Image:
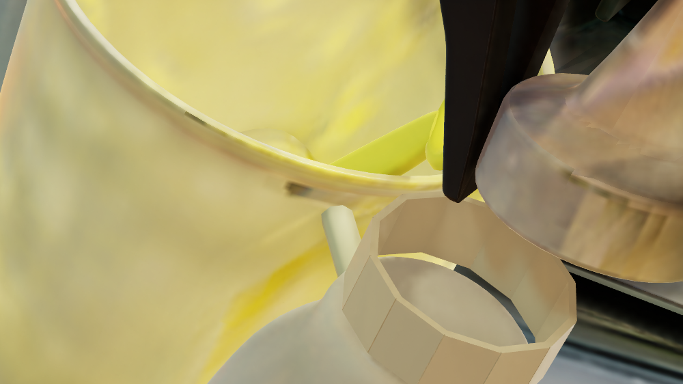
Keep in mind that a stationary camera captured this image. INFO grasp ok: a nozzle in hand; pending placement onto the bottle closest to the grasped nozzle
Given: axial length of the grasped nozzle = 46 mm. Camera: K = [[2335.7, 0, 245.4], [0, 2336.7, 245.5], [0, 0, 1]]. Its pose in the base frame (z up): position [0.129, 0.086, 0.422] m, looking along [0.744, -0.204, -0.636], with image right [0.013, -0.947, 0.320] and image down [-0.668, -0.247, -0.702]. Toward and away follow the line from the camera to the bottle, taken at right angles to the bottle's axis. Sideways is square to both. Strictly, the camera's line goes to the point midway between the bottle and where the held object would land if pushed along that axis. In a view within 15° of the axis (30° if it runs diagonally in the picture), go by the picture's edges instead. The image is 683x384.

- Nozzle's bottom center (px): [596, 214]
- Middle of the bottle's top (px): [474, 269]
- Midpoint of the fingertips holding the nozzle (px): [582, 252]
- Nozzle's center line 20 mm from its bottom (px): [633, 116]
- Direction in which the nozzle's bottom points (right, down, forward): [-0.23, 0.81, 0.53]
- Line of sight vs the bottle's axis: 52°
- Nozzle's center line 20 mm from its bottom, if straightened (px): [646, 129]
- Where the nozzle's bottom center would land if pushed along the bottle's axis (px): [561, 274]
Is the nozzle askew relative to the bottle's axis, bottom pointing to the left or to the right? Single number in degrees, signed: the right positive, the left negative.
+8
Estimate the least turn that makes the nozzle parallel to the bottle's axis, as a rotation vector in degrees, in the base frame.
[5, -9, 0]
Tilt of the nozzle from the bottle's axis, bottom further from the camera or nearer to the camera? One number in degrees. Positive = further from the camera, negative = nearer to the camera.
-6
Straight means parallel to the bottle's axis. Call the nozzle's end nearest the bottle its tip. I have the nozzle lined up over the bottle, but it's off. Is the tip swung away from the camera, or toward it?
Toward the camera.
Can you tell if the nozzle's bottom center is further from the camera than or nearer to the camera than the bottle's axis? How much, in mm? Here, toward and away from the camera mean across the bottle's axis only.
11 mm further
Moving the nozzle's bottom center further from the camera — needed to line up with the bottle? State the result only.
No
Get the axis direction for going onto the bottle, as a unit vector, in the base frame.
[0.00, 0.00, -1.00]
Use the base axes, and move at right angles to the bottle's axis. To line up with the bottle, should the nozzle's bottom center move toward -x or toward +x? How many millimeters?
5 mm -x
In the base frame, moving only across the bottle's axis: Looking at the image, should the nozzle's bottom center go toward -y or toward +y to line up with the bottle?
+y
